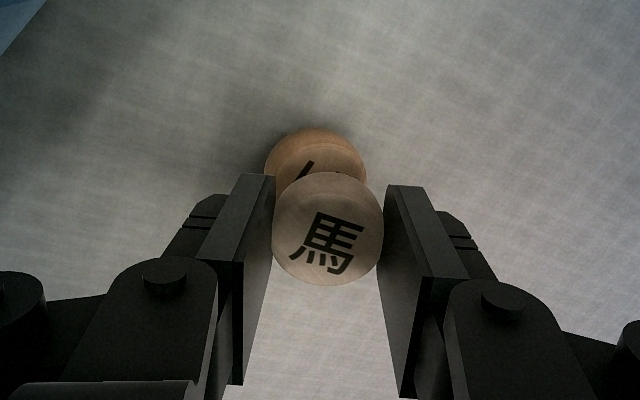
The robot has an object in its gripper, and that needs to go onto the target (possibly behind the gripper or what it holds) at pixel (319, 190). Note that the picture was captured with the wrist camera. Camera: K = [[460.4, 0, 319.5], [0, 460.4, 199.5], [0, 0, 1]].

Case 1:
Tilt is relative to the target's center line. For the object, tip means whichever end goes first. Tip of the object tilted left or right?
Right
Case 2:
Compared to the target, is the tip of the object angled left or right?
Right.
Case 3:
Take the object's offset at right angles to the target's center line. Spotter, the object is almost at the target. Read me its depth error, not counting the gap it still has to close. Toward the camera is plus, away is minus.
-3 mm
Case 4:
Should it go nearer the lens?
Yes
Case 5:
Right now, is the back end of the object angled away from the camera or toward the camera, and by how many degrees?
Toward the camera, 7 degrees
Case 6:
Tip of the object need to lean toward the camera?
Yes
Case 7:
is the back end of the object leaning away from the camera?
no
